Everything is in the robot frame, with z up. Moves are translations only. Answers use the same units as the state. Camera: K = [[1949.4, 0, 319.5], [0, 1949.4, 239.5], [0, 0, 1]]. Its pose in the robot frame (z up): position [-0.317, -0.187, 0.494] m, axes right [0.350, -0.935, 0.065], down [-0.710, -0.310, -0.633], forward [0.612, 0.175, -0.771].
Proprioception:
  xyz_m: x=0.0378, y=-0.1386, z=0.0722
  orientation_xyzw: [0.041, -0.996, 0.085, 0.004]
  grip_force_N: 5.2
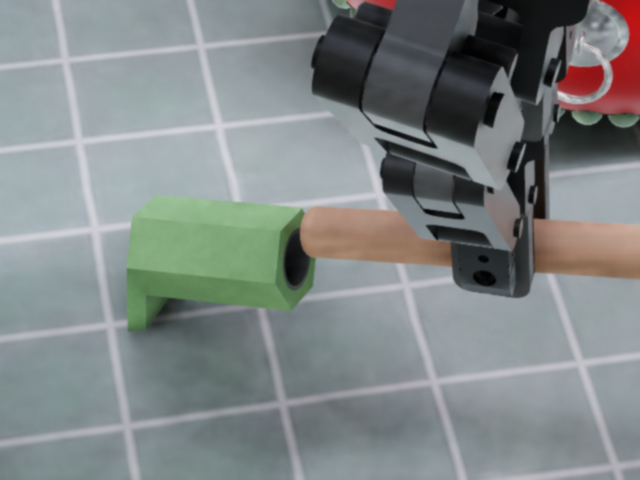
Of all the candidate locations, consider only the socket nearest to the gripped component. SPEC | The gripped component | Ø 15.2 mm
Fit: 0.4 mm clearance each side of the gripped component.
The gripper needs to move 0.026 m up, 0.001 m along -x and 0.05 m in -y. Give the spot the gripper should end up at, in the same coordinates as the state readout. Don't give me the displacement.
x=0.0368, y=-0.1886, z=0.0982
